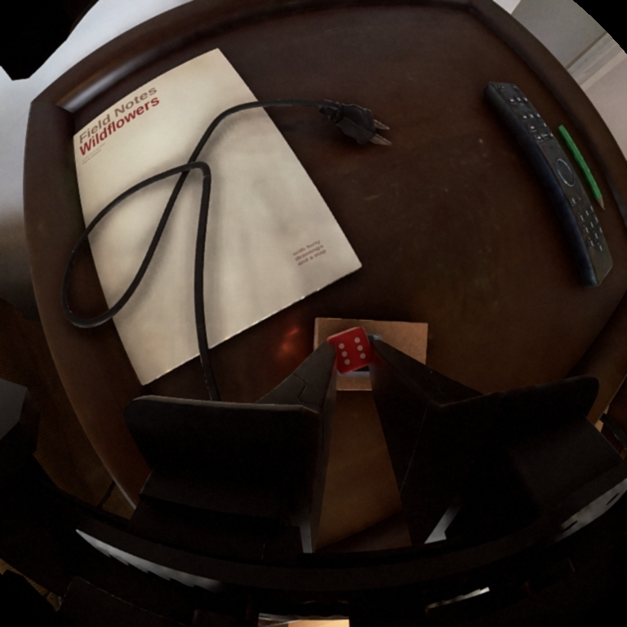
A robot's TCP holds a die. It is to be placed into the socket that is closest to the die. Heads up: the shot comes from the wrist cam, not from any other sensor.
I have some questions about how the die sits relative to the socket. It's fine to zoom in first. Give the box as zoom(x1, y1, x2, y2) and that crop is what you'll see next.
zoom(280, 290, 400, 410)
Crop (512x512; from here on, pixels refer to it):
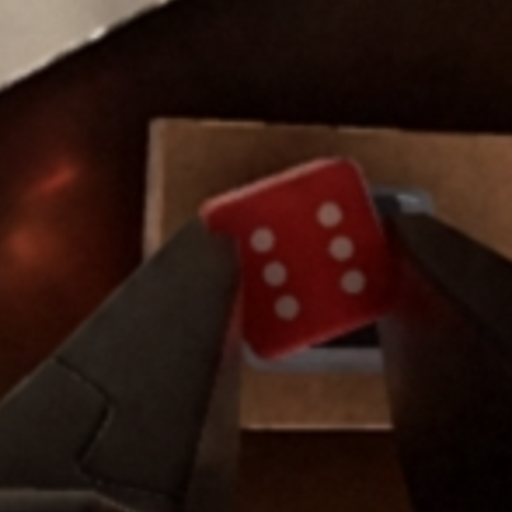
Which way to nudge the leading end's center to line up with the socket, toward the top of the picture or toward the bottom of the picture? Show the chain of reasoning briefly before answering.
Leading end at x=286, y=249, socket at x=340, y=279
Gap along the axis ≈ 1.3 mm
Pushed straight in, it lands at x=284, y=248
Its miss has a component of 32.0 px toward the top of the picture
Scale that way ≈ 10.28 px/mm
Offset = 32.0 / 10.28 = 3.1 mm
Answer: down
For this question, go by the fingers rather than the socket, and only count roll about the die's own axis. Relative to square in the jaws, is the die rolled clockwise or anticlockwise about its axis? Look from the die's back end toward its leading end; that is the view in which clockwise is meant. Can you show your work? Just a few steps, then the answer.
Across its leading end, its midline runs from x=217, y=275 to x=354, y=223
Square in the fingers, that would run from x=213, y=251 to x=359, y=247
So it's rolled about 20° anticlockwise
Answer: anticlockwise
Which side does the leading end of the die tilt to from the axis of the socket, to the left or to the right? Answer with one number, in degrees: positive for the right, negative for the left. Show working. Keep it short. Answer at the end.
Leading end at x=286, y=249
10 mm back along its center line: x=301, y=257
If it were straight, that would be at x=306, y=260
The difference has a component of 5.4 px to the left
At about 11.29 px/mm, that's 5.4 / 11.29 = 0.5 mm
Its back end leans asin(0.5 / 10) = 3° that way, so its leading end points to the right
Answer: 3
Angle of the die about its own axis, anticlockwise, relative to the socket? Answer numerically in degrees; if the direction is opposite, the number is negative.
23
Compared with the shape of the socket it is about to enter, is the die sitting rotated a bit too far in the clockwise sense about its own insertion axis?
No
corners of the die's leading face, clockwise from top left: x=192, y=205, x=329, y=154, x=379, y=291, x=242, y=344
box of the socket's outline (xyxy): [251, 189, 427, 364]
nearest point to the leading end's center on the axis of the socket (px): x=343, y=280
